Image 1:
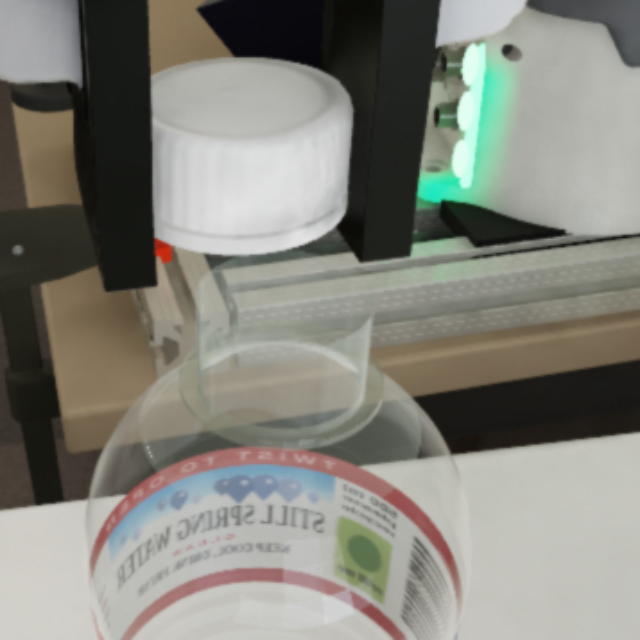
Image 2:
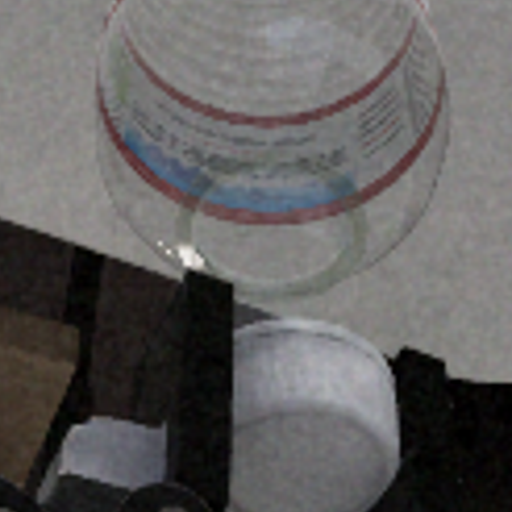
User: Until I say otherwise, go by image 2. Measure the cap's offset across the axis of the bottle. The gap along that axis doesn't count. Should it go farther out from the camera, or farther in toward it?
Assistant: Farther in toward the camera, 7.1 mm.
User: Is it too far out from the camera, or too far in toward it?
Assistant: Too far out from the camera, 7.1 mm.
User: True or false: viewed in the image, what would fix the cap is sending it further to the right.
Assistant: False
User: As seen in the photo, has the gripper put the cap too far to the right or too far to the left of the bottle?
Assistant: It has put it too far to the right.
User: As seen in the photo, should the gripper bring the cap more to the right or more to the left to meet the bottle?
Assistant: It should bring it more to the left.
